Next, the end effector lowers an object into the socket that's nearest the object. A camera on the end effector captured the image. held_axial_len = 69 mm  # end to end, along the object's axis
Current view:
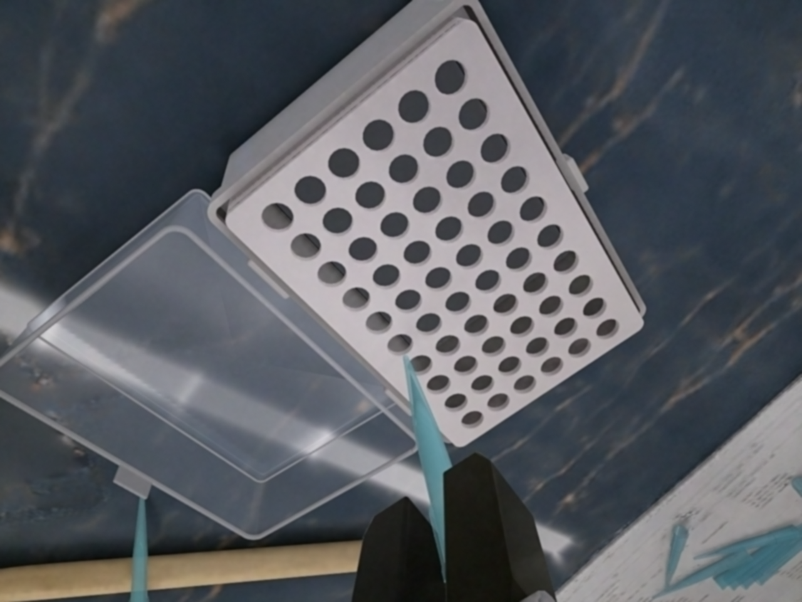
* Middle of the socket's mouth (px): (400, 345)
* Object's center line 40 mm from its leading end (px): (435, 460)
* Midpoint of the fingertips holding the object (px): (446, 507)
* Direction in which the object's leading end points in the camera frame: [-0.16, -0.51, 0.85]
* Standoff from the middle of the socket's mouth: 3.8 mm
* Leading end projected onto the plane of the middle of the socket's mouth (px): (402, 349)
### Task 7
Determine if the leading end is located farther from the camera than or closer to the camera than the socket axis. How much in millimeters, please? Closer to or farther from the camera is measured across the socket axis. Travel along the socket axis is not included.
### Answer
Farther, 1.8 mm
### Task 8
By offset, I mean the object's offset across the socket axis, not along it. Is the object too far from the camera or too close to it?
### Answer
Too far from the camera, by 1.8 mm.
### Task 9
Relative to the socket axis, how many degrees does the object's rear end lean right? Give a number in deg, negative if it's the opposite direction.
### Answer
-1
